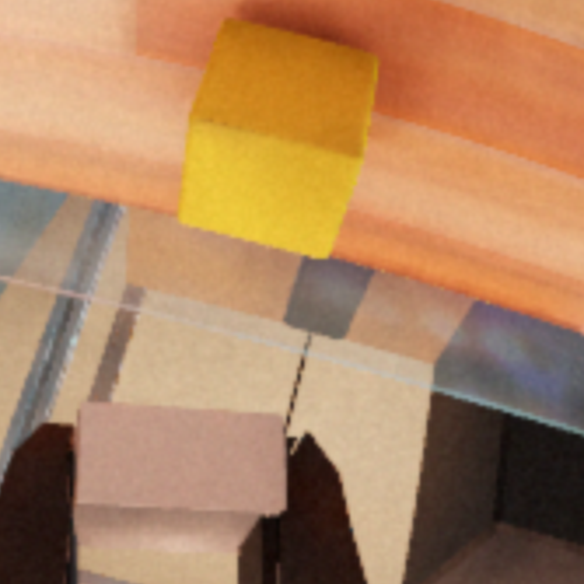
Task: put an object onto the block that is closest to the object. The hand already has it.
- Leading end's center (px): (167, 439)
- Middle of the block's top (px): (262, 194)
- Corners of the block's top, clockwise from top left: (187, 116), (365, 160), (327, 264), (174, 225)
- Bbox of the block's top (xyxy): [174, 116, 365, 264]
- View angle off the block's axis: 48.8°
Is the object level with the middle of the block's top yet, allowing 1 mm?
No
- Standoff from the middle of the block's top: 48.5 mm
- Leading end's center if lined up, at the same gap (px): (200, 435)
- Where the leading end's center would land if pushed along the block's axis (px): (233, 203)
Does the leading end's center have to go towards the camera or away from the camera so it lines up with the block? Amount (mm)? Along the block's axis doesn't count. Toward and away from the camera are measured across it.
4.4 mm towards
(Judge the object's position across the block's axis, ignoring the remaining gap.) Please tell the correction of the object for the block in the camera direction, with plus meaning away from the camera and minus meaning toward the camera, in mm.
-4.4 mm
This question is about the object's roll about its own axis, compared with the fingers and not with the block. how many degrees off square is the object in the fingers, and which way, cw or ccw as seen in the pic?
5.7° cw
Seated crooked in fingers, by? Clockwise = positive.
+5.7°
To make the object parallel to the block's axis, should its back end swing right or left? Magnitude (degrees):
14.1° left
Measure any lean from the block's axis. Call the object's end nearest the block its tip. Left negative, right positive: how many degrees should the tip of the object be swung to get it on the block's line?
14.1°
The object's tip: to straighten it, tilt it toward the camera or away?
Away, by 5.9°.
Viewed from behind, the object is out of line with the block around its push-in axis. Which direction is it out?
Clockwise
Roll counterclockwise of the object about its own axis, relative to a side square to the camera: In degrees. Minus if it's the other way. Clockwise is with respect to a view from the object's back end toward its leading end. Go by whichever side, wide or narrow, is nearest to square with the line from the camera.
-9.1
